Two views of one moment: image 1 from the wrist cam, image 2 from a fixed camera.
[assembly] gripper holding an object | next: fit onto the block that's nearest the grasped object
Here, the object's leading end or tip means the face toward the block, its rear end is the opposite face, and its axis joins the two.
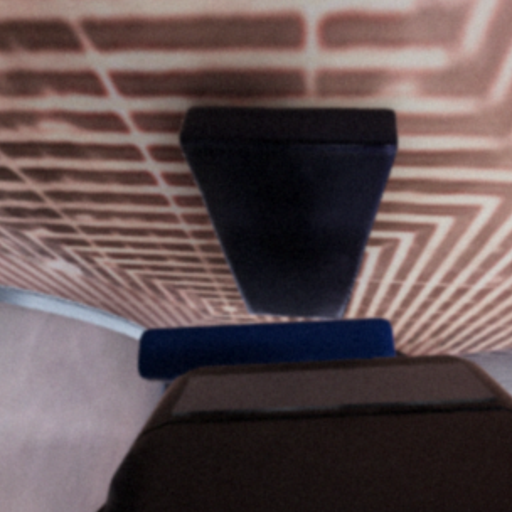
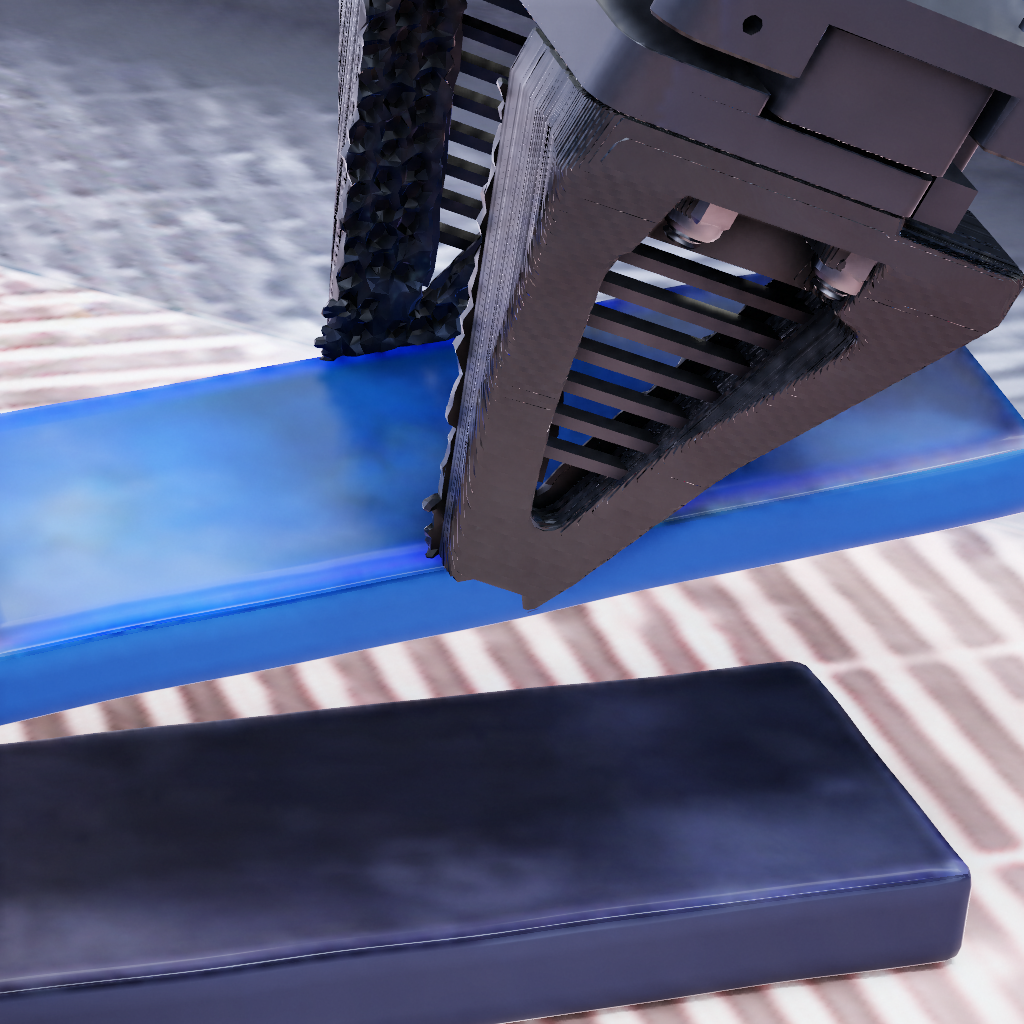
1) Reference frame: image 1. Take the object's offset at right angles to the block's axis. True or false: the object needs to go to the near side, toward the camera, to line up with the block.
False

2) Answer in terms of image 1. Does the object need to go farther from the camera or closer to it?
Farther from the camera, by 4.4 mm.

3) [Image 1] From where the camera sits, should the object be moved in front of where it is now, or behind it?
behind

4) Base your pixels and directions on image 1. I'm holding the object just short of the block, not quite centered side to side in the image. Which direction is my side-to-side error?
Leftward.

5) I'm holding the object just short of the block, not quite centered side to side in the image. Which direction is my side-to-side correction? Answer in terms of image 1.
Rightward.

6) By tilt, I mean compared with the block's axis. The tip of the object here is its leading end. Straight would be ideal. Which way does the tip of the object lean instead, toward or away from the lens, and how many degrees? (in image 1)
Toward the lens, 7°

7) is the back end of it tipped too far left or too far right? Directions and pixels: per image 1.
right
